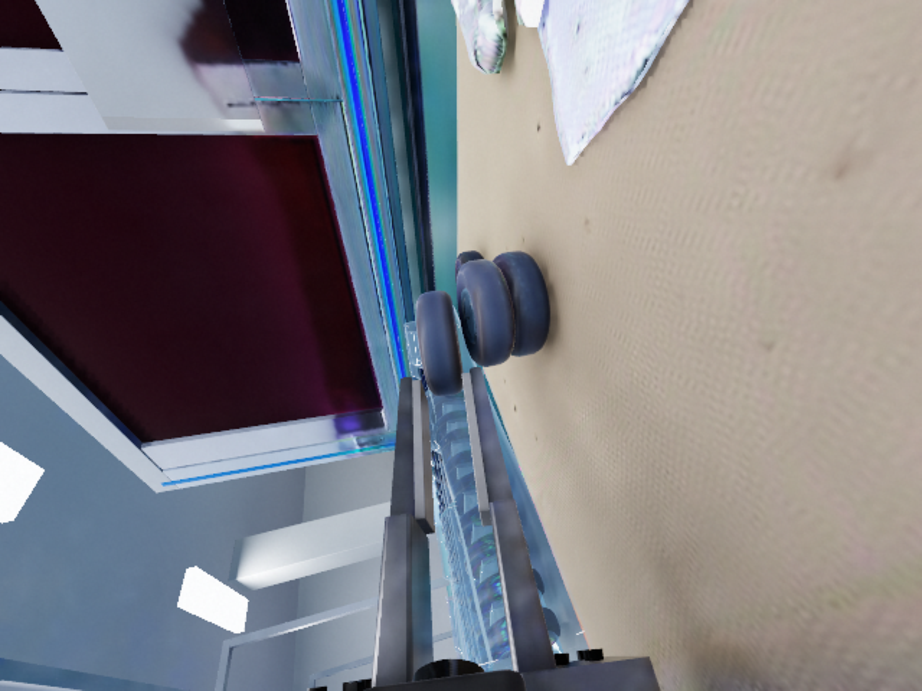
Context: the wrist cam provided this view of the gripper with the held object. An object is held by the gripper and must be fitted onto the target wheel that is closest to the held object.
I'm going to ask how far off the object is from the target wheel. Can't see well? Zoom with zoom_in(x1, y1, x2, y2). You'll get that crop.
zoom_in(350, 240, 600, 490)
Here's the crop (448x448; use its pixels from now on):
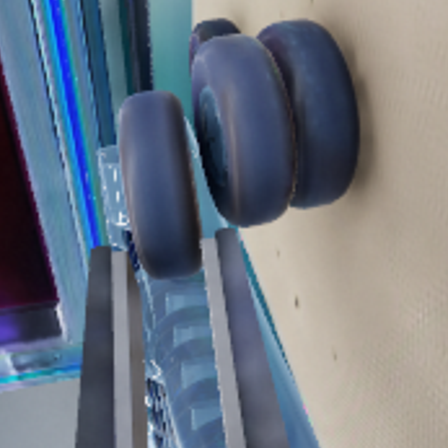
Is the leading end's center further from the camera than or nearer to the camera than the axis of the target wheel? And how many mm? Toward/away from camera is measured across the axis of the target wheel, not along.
Can't tell exactly from this view: probably between 5.0 mm nearer and 8.0 mm further. A closer look or another angle would help.
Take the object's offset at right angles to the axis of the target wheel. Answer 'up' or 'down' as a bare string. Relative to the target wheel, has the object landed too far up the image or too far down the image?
down
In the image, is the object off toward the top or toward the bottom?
Bottom
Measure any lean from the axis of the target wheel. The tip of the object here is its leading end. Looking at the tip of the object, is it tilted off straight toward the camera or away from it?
Toward
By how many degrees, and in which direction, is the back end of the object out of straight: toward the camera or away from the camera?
10°, away from the camera
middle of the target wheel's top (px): (208, 136)
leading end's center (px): (194, 181)
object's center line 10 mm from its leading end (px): (151, 187)
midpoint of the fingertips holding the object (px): (169, 266)
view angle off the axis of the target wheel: 79°
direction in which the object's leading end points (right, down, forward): [0.99, -0.15, -0.01]
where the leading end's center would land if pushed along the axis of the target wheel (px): (212, 177)
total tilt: 11°
